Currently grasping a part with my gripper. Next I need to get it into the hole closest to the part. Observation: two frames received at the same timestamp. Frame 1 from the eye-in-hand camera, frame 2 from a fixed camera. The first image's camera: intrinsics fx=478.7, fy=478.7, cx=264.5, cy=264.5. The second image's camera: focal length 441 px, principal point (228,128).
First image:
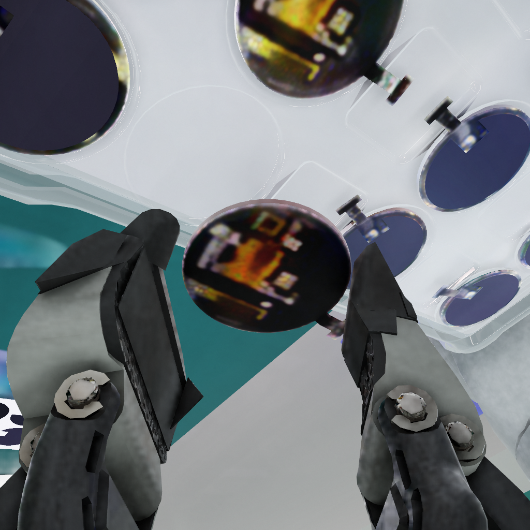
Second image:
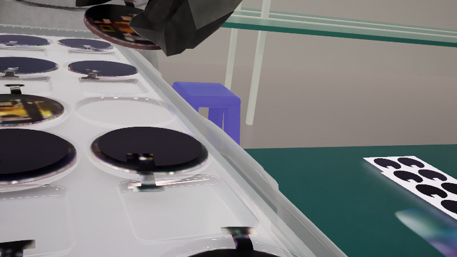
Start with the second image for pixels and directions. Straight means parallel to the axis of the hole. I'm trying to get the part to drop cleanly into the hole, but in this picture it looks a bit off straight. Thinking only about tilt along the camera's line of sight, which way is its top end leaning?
Toward the camera
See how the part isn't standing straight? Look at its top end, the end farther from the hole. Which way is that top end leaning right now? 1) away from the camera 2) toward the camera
2
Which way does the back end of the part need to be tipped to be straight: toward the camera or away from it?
The back end needs to be tipped away from the camera.
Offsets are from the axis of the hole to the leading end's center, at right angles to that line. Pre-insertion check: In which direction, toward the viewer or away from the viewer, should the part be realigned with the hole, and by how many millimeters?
Toward the viewer, 14 mm
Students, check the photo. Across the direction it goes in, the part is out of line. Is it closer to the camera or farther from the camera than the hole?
Farther
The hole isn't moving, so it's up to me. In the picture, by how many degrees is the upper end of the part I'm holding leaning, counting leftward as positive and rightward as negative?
-7.0°
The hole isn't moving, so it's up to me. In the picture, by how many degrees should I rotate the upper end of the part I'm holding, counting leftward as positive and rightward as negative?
7.0°
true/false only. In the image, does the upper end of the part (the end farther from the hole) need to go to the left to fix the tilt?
true
